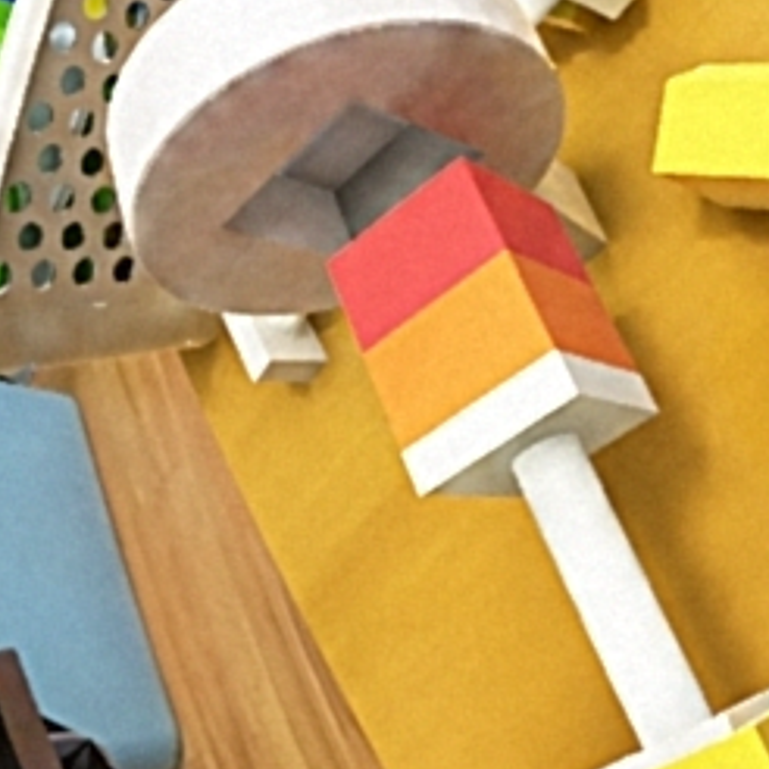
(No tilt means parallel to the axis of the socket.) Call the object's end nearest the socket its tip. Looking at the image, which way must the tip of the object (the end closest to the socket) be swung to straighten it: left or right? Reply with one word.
right
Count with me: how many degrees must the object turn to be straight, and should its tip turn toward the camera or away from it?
2 degrees, away from the camera.
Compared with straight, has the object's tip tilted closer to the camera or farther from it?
Closer to the camera.
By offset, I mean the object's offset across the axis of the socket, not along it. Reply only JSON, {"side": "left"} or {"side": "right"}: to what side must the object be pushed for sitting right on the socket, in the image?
{"side": "left"}
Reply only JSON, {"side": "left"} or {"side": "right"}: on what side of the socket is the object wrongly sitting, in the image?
{"side": "right"}
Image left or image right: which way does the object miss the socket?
Image right
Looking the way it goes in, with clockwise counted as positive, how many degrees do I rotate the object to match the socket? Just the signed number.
-5
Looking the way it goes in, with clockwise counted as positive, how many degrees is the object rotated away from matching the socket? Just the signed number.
+5
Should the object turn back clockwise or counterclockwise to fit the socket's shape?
counterclockwise
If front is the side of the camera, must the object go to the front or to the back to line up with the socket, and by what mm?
To the front, 2 mm.
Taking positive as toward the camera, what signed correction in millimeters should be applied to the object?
+2 mm
